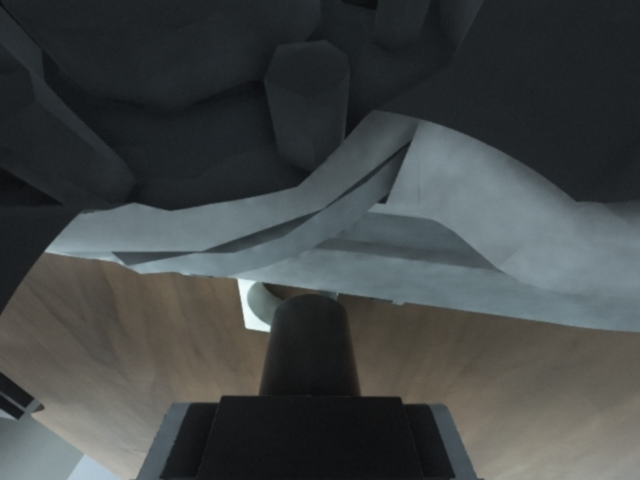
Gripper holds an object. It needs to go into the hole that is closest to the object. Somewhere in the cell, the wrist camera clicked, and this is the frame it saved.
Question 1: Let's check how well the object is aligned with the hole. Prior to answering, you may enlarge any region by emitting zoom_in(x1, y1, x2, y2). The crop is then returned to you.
zoom_in(170, 120, 530, 480)
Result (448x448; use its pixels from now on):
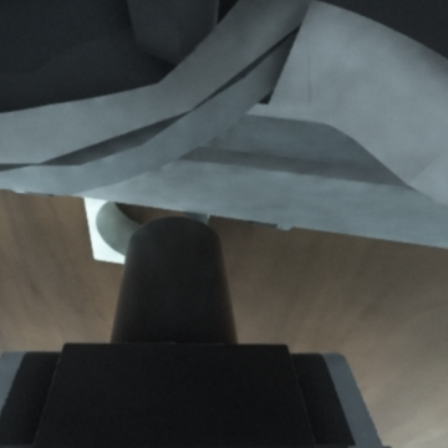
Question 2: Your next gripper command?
Tilt the object's tail end 7° to the left and 9° further from the camera, pivoting on its leading end. Shift the object 13 mm to the left and 4 mm further from the camera. Then slide it straight in.
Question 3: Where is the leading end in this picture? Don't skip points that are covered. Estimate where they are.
(175, 252)
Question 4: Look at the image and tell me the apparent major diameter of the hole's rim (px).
102 px
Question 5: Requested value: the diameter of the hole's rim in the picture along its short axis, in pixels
66 px
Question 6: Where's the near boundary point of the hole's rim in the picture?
(152, 196)
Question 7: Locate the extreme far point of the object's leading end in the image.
(167, 284)
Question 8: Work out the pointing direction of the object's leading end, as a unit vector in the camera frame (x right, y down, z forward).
[-0.02, -0.49, 0.87]
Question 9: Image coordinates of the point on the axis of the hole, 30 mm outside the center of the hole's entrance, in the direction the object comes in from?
(124, 304)
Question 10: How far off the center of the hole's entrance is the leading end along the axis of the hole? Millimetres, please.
9 mm
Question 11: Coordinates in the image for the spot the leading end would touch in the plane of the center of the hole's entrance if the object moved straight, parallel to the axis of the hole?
(179, 233)
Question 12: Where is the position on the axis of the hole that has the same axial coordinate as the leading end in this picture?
(140, 250)
